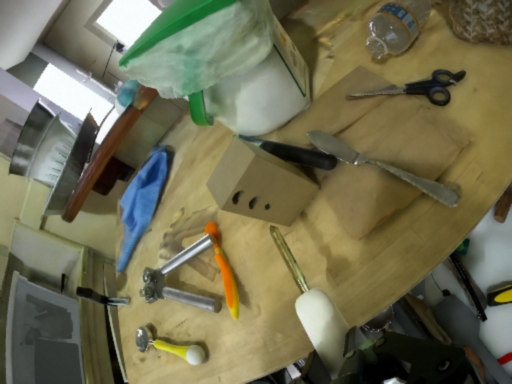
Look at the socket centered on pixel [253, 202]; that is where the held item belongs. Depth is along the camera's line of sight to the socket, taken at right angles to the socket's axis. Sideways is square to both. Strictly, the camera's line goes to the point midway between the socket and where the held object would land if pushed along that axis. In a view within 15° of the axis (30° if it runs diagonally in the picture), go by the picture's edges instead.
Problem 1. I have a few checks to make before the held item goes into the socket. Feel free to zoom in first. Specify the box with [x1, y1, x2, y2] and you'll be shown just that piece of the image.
[220, 160, 320, 260]
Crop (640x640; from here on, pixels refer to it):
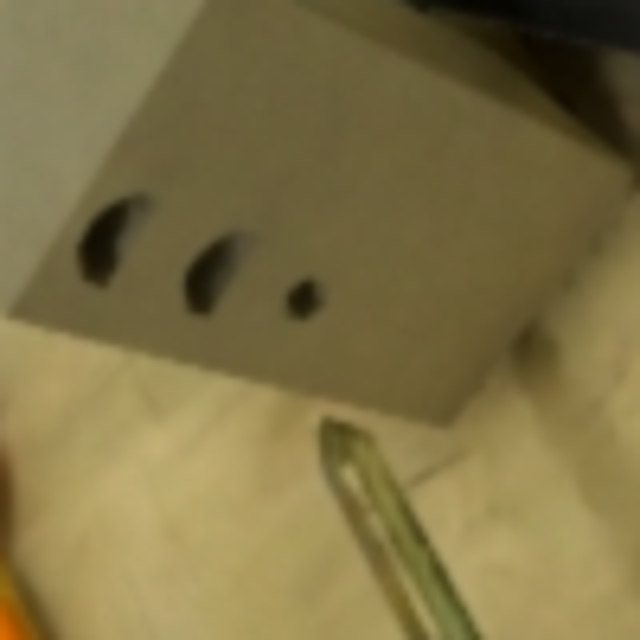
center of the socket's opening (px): [213, 270]
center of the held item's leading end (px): [320, 418]
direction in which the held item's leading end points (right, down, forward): [-0.38, -0.67, 0.63]
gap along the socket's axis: 27.3 mm
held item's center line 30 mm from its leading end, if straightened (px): [435, 564]
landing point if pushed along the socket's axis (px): [231, 303]
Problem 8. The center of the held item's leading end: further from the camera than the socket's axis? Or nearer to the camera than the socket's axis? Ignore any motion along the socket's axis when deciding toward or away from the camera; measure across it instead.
further
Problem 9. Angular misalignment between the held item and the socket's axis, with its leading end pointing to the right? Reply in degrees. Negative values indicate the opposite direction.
8
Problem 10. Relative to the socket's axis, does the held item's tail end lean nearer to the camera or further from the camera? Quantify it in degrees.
further, 5°
